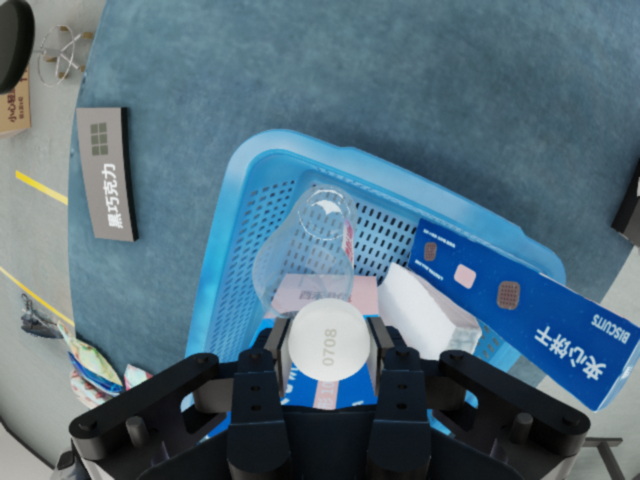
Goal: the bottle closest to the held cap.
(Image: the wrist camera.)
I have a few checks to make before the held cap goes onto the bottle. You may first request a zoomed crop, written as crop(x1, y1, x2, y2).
crop(230, 190, 470, 430)
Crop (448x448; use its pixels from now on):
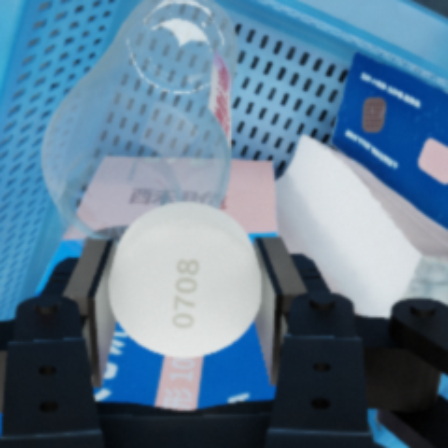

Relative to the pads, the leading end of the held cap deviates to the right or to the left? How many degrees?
0°

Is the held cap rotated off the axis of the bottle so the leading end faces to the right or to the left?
left

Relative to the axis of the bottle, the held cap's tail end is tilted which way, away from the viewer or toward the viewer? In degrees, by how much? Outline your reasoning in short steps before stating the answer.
If it were straight, the held cap would be seen about 38° from end-on
It's seen about 23° from end-on
Its tail end leans 38 - 23 = 15° toward the viewer, so its leading end points away from the viewer
=> toward, 15°

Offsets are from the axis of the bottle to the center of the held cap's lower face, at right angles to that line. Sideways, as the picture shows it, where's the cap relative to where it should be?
Too far right

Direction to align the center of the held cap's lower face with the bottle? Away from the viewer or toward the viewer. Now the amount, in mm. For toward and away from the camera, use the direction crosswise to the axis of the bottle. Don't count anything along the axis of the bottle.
toward, 2.3 mm

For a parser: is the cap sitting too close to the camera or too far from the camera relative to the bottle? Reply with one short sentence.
It is too far from the camera.
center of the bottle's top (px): (110, 226)
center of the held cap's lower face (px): (185, 266)
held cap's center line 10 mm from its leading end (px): (185, 283)
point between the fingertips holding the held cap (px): (185, 283)
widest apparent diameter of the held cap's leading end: 140 px
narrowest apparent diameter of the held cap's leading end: 127 px
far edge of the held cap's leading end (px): (167, 325)
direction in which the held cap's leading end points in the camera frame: [0.02, -0.12, 0.99]
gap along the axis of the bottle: 4.9 mm
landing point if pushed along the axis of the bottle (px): (187, 255)
